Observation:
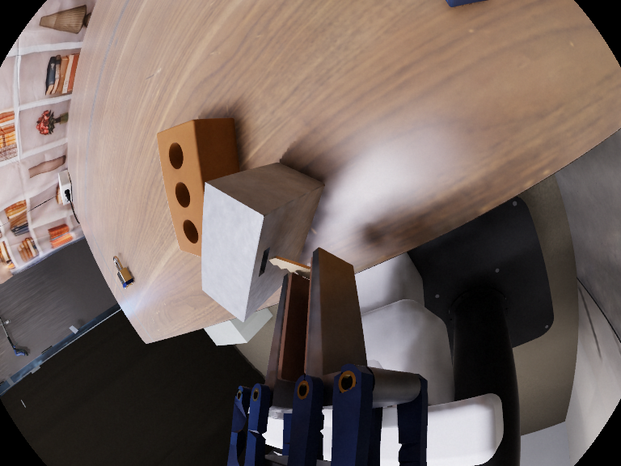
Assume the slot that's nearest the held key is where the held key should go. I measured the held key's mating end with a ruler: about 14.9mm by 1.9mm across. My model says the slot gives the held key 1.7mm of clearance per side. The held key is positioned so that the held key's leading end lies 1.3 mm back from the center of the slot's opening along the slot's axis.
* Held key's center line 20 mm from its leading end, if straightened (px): (302, 279)
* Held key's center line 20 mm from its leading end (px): (306, 271)
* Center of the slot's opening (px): (264, 262)
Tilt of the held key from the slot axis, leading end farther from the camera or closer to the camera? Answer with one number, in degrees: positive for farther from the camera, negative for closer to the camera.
-18
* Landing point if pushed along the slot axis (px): (267, 257)
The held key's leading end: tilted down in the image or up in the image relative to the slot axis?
Down
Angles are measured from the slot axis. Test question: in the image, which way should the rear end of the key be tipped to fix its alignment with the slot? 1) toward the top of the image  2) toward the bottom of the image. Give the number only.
2
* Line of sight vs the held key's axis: 88°
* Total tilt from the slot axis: 22°
